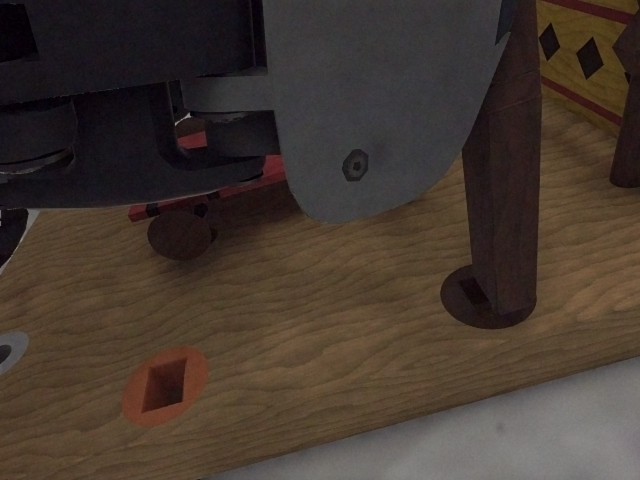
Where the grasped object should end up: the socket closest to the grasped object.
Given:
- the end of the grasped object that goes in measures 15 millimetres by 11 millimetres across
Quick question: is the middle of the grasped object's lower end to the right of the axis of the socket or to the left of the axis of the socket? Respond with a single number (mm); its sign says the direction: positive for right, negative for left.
5
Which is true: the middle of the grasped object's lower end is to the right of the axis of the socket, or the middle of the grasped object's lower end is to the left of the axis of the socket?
right
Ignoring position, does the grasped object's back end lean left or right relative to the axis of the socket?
left
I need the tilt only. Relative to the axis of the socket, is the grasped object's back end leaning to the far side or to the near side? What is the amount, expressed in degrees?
near side, 2°
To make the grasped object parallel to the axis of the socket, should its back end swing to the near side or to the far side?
far side
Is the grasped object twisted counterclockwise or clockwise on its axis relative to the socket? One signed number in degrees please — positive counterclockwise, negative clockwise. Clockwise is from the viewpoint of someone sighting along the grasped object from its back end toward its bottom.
0
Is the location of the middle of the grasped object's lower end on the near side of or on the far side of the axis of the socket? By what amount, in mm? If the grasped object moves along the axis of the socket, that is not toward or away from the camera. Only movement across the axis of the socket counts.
near side, 7 mm
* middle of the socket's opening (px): (486, 293)
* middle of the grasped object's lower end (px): (503, 295)
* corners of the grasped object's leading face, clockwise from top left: (477, 284), (507, 274), (532, 307), (499, 317)
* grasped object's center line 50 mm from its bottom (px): (498, 142)
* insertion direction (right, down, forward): [0.22, 0.76, 0.61]
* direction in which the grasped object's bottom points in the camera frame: [0.28, 0.74, 0.61]
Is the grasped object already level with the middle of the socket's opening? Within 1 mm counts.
no
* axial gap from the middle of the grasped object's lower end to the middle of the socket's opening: 7 mm
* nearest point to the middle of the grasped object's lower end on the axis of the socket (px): (487, 278)
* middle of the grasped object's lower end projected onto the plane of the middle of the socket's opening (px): (502, 311)
